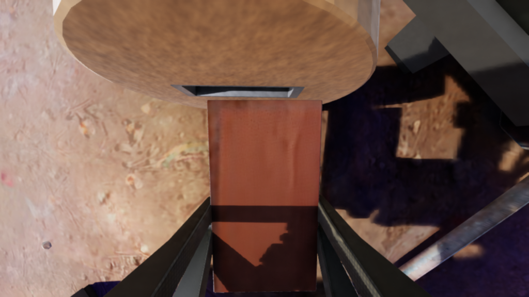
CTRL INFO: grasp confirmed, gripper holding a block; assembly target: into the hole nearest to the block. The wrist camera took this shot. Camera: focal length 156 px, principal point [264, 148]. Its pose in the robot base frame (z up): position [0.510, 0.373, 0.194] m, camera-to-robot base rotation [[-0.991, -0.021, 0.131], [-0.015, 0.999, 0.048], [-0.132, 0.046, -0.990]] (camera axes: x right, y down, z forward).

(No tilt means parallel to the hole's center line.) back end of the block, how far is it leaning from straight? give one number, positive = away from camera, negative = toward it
+3°

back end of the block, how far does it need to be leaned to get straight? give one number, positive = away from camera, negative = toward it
-3°
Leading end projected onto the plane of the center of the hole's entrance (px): [264, 90]
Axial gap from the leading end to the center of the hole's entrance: 0.007 m

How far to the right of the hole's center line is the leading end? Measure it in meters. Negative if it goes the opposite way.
0.015

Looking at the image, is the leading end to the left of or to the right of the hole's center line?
Right
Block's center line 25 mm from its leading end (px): [264, 145]

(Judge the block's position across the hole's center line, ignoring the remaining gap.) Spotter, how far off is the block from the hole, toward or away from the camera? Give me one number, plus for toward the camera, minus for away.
+5 mm

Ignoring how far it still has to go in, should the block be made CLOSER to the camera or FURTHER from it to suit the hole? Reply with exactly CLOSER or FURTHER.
FURTHER

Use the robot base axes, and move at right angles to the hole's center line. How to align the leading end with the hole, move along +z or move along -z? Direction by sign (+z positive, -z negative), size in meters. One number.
-0.002

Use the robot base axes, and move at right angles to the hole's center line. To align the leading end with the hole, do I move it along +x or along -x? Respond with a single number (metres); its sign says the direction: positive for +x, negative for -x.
0.015
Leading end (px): [264, 103]
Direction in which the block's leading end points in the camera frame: [0.00, -1.00, -0.10]
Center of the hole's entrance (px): [240, 92]

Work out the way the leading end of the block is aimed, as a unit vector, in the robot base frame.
[0.01, -1.00, 0.05]

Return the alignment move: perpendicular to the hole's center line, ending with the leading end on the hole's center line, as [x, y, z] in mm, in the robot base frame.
[15.3, 0.0, -1.9]

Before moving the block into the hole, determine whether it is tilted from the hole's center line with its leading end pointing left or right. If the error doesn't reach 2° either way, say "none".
none
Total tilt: 3°
